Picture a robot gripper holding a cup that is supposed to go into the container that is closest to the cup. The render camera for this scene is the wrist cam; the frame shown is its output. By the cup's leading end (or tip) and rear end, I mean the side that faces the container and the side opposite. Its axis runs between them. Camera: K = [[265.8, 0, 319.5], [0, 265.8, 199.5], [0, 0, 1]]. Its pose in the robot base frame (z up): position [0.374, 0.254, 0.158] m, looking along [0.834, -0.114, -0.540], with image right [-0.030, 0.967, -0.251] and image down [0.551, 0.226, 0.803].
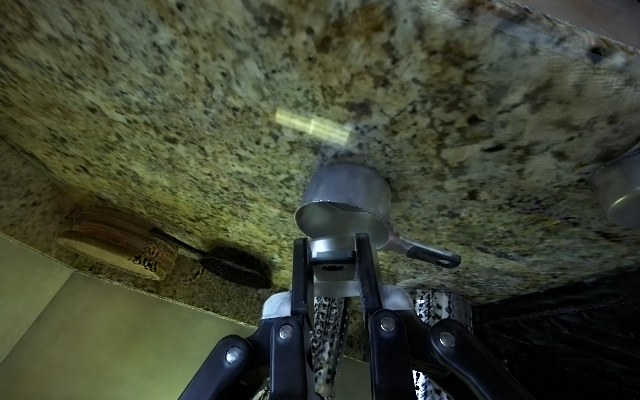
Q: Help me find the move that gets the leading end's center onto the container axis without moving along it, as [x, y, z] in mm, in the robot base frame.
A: [1.0, -0.6, 0.0]
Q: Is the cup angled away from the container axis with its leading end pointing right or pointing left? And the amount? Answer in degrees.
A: 16 degrees left
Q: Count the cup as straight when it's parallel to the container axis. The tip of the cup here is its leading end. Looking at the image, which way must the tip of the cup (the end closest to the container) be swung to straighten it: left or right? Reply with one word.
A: right
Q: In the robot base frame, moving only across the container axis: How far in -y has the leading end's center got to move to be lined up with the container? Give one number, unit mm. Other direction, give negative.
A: 0.6
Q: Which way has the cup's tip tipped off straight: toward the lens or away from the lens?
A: Toward the lens, by 5°.
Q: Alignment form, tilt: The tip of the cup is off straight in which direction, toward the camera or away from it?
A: The tip is off straight by 5° toward the camera.
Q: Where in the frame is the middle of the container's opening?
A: x=340, y=229
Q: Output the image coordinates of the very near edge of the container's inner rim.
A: x=346, y=204
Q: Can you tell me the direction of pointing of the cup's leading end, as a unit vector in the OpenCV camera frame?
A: [-0.02, -0.88, 0.48]
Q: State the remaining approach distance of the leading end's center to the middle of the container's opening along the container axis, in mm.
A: 18.2 mm
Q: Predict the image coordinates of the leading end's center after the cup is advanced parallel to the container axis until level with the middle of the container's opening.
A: x=341, y=229
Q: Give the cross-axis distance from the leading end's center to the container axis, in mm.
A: 1.2
